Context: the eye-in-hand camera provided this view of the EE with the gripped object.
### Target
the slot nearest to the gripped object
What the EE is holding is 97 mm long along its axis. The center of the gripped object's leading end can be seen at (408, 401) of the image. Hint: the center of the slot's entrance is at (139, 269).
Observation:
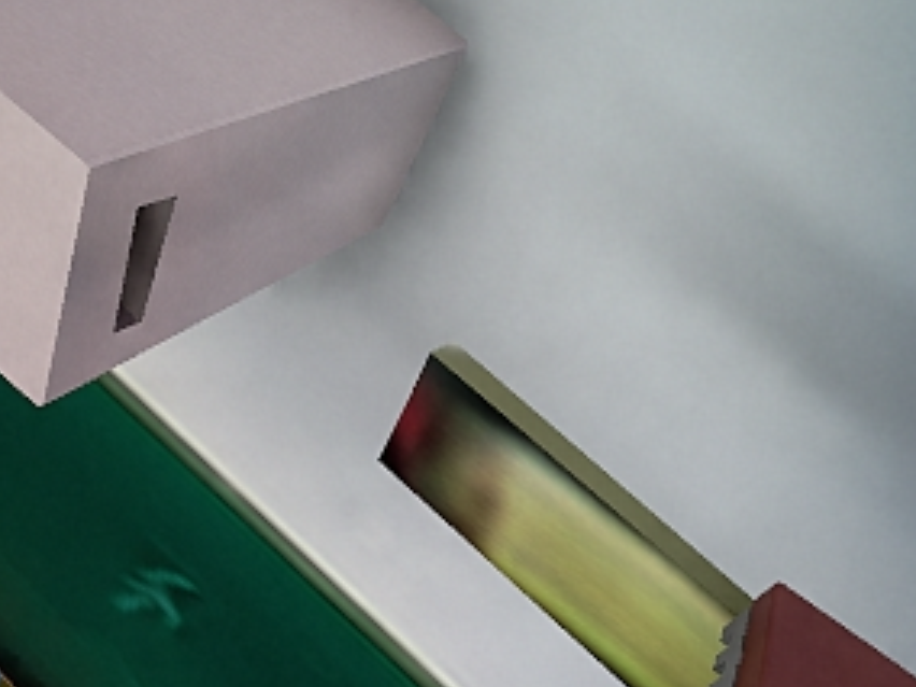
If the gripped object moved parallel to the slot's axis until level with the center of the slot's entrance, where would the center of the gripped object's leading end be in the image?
(176, 206)
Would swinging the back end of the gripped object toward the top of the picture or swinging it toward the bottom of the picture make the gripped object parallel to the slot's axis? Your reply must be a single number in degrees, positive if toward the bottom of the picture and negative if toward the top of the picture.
-1
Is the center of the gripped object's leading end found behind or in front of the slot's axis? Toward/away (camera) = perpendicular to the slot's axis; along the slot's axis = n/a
In front
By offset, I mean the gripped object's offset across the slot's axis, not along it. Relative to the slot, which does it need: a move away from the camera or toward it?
away
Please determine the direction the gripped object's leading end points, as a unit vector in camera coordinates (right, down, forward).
[-0.74, -0.66, 0.10]
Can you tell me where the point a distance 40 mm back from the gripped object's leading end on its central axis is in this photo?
(686, 646)
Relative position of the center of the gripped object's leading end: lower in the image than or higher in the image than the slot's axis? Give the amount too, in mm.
Higher, 8.2 mm
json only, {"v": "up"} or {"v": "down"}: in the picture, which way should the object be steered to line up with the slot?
{"v": "down"}
